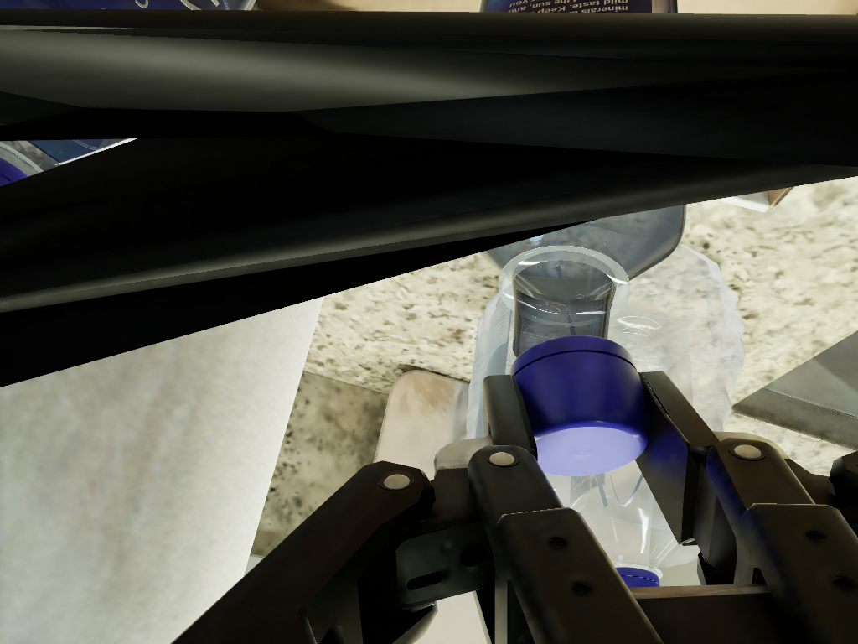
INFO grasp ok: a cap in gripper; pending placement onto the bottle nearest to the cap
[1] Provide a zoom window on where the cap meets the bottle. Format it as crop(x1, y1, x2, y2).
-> crop(420, 260, 640, 480)
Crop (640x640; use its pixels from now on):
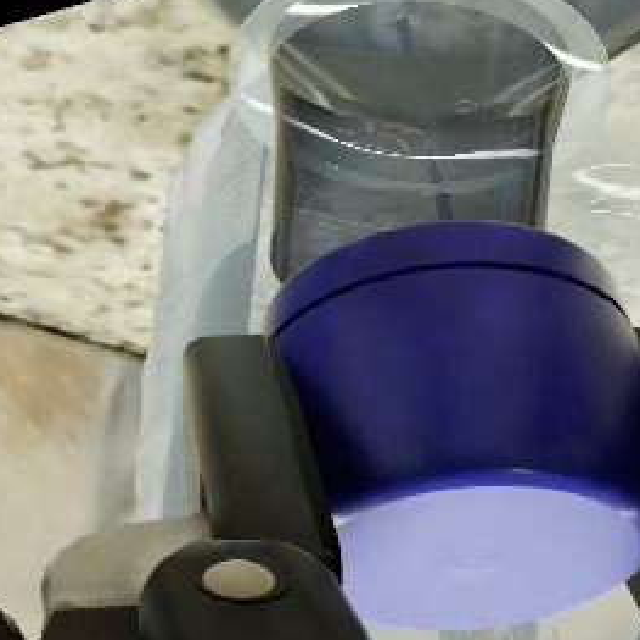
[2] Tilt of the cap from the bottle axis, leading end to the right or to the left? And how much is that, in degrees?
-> Left, 9°
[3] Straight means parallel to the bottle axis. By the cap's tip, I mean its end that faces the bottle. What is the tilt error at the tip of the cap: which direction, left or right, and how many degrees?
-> Left, 9°
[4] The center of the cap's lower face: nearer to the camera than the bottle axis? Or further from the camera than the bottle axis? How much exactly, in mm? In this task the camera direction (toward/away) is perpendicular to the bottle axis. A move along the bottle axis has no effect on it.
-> Nearer, 0.4 mm
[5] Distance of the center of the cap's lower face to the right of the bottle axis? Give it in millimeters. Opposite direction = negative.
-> 2.9
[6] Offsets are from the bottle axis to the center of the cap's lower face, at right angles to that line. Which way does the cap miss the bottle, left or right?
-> right
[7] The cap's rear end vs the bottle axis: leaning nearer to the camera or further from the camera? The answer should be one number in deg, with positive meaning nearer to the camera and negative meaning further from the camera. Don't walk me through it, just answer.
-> 1
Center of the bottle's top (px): (404, 265)
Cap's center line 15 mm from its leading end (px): (459, 481)
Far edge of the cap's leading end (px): (431, 404)
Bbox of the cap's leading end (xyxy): [258, 214, 620, 404]
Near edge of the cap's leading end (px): (444, 214)
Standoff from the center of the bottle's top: 4.9 mm
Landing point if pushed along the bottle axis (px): (440, 264)
